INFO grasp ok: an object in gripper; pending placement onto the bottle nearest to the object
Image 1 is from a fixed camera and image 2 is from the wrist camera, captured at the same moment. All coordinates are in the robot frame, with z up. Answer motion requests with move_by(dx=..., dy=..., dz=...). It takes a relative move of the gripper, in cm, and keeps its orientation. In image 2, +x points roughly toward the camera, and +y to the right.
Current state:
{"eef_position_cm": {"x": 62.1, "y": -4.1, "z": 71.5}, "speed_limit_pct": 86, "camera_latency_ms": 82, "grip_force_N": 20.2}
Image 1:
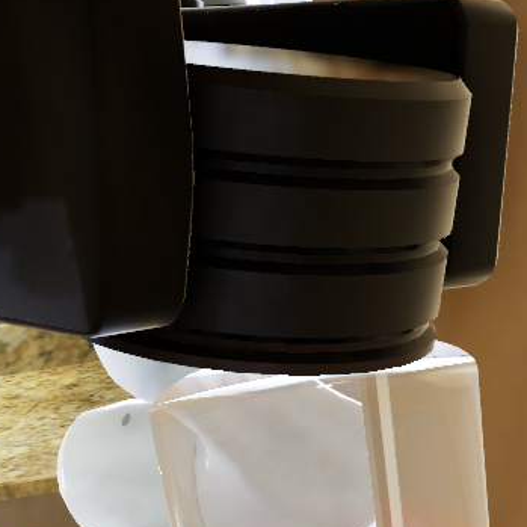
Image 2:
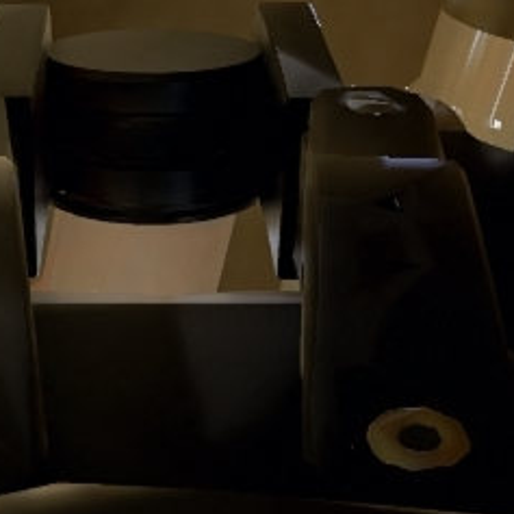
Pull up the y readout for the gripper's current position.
-4.1
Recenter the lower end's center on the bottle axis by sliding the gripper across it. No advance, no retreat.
move_by(dx=-0.7, dy=0.0, dz=0.0)
